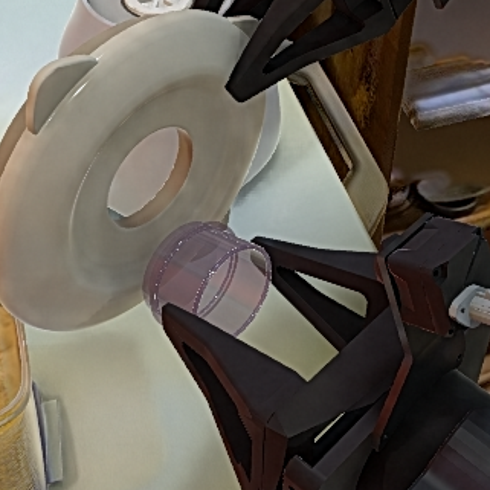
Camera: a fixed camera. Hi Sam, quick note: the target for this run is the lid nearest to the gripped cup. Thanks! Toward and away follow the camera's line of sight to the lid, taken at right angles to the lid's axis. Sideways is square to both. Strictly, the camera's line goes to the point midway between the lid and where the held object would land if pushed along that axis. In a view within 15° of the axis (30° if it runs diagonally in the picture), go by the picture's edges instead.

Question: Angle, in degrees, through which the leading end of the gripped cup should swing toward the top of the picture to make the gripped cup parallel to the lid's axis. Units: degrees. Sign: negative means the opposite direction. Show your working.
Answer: Leading end at [181, 267]
20 mm back along its center line: [217, 286]
If it were straight, that would be at [218, 291]
The difference has a component of 3.5 px toward the top of the picture
At about 2.62 px/mm, that's 3.5 / 2.62 = 1.3 mm
Its back end leans asin(1.3 / 20) = 4° that way, so its leading end points toward the bottom of the picture
Final answer: 4
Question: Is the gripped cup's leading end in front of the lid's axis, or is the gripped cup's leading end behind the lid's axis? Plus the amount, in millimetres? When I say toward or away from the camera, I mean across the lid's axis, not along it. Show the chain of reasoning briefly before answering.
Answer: Leading end at [181, 267], lid at [163, 184]
Gap along the axis ≈ 13.1 mm
Pushed straight in, it lands at [157, 252]
Its miss has a component of 34.2 px away from the viewer
Scale that way ≈ 1.32 px/mm
Offset = 34.2 / 1.32 = 25.9 mm
Final answer: behind, 25.9 mm
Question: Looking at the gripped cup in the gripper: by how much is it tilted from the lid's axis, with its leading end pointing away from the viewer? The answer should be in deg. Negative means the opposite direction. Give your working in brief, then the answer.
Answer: Leading end at [181, 267]
20 mm back along its center line: [217, 286]
If it were straight, that would be at [218, 291]
The difference has a component of 3.2 px toward the viewer
At about 1.13 px/mm, that's 3.2 / 1.13 = 2.8 mm
Its back end leans asin(2.8 / 20) = 8° that way, so its leading end points away from the viewer
Final answer: 8
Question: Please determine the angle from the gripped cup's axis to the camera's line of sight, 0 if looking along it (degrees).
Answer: 53°
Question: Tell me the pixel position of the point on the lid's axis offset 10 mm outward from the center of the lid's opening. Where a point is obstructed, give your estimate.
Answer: [182, 196]
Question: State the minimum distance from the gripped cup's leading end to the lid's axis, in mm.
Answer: 35.0 mm
